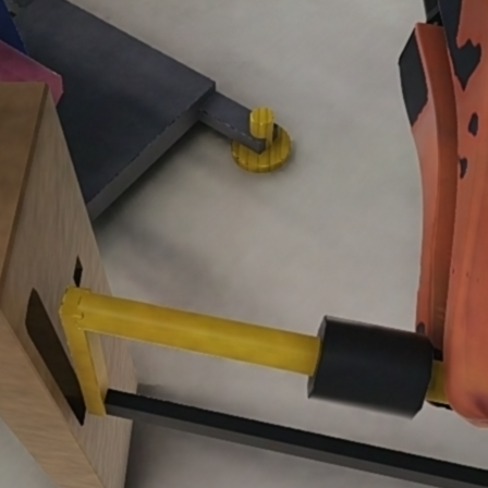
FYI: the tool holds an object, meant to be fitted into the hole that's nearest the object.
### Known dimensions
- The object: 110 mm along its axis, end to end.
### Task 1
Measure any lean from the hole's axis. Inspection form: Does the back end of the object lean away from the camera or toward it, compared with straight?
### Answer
The back end leans 2° away from the camera.
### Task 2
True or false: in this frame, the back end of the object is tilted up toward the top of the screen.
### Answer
False
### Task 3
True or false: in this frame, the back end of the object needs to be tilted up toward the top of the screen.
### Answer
True
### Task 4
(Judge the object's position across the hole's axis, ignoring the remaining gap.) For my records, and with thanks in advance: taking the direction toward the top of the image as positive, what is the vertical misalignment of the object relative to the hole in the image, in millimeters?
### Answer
+2 mm
